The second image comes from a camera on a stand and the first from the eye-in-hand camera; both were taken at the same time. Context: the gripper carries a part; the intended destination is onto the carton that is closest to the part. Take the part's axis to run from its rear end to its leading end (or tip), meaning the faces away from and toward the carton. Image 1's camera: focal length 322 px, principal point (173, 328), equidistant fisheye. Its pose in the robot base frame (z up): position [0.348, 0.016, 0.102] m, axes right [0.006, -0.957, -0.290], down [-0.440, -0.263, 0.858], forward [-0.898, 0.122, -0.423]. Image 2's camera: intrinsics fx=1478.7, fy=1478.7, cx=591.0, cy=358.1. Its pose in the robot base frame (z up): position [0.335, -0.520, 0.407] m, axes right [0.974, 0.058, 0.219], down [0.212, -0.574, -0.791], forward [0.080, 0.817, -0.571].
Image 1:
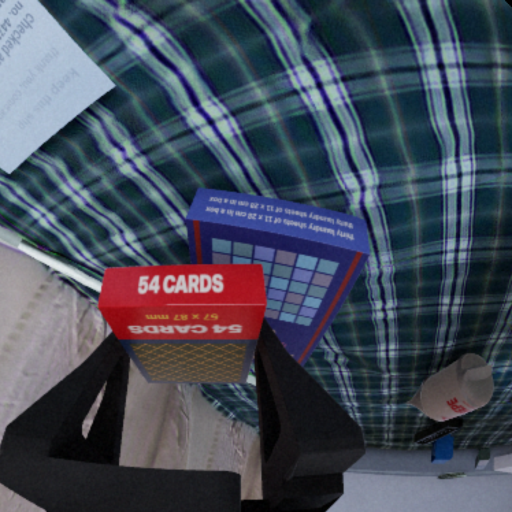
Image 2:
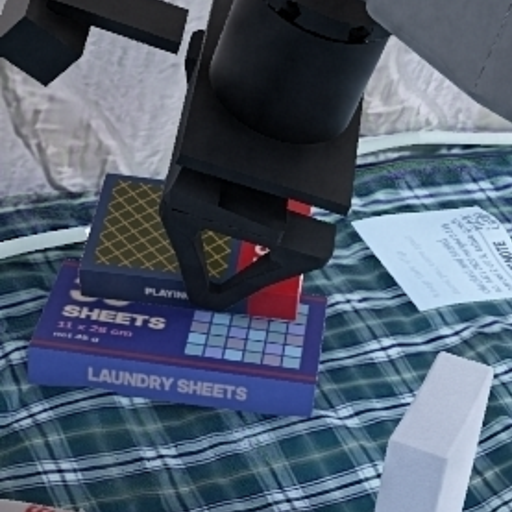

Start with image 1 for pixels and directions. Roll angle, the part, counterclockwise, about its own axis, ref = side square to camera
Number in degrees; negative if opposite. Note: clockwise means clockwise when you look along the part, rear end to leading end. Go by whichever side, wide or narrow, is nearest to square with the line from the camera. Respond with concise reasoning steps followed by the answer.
Across its leading end, its midline runs from (131, 321) to (252, 320)
Square to the camera, that would run from (130, 319) to (251, 323)
So it's rolled about 5° counterclockwise
Final answer: +5

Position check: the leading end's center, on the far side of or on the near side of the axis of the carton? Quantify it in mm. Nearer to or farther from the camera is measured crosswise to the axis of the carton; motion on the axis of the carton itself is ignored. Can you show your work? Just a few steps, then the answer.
Image 1: leading end at (191, 321), carton at (260, 318)
Image 2: leading end at (199, 260), carton at (186, 319)
Let g be the gap along the axis, d the offset away from image 1's camera, and s the offset to the right in image 1
s ≈ -32.2 mm
In image 1 it looks 7.5 mm out along the axis: 0.86 g + 0.51 d + 0.06 s = 7.5
In image 2 it looks 3.5 mm across the axis (right is positive): -0.98 d - 0.2 s = 3.5
Solving: g = 9.2 mm, d = 3.0 mm
Final answer: far side, 3.0 mm

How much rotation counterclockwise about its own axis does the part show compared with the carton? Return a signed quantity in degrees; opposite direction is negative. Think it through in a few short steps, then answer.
Across its leading end, its midline runs from (131, 321) to (252, 320)
Matched to the carton, that would run from (131, 321) to (252, 321)
So it's rolled about 0°
Final answer: 0

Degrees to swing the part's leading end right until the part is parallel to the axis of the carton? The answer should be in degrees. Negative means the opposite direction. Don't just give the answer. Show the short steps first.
Leading end at (191, 321)
10 mm back along its center line: (190, 340)
If it were straight, that would be at (185, 339)
The difference has a component of 5.0 px right
At about 2.12 px/mm, that's 5.0 / 2.12 = 2.4 mm
Its rear end leans asin(2.4 / 10) = 14° that way, so its leading end points left
Final answer: +14
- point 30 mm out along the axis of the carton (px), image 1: (248, 376)
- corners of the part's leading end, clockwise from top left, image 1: (104, 267), (263, 262), (245, 355), (149, 355)
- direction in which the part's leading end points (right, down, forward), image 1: [0.05, -0.90, 0.44]
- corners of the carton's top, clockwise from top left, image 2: (63, 256), (329, 295), (316, 385), (26, 346)
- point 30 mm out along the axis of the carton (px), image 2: (191, 261)
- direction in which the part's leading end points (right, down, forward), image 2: [-0.20, 0.63, 0.75]
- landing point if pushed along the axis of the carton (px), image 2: (198, 277)
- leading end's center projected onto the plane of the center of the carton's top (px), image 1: (196, 305)
